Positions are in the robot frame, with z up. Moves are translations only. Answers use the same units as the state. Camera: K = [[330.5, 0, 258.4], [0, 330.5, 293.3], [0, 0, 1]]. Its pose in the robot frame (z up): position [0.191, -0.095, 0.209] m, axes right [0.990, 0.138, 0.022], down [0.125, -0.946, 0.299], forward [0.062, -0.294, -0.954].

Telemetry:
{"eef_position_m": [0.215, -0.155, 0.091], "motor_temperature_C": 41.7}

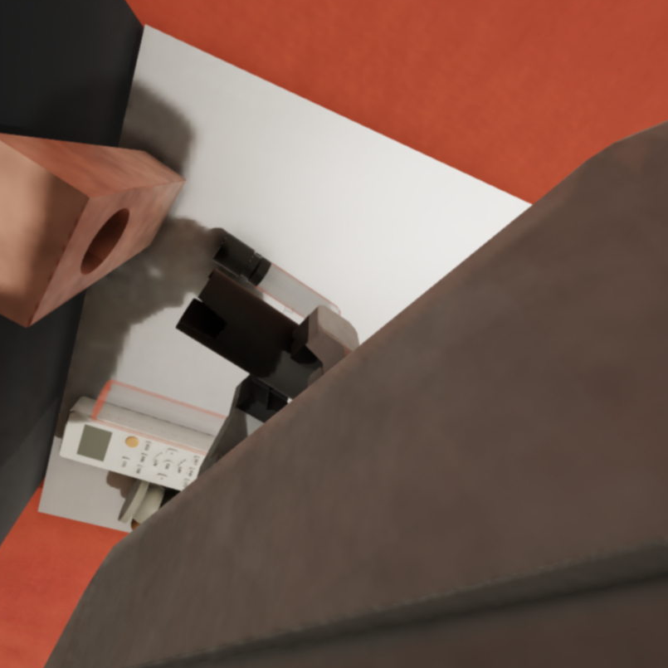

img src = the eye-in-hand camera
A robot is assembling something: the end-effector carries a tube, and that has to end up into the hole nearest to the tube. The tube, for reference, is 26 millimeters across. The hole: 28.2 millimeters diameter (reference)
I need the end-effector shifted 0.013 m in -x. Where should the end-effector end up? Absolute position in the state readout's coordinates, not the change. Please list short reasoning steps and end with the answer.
Now at [0.215, -0.155, 0.091]
Move by [-0.013, 0.000, 0.000]
x: 0.215 - 0.013 = 0.202
y: -0.155 + 0.000 = -0.155
z: 0.091 + 0.000 = 0.091
So: [0.202, -0.155, 0.091]
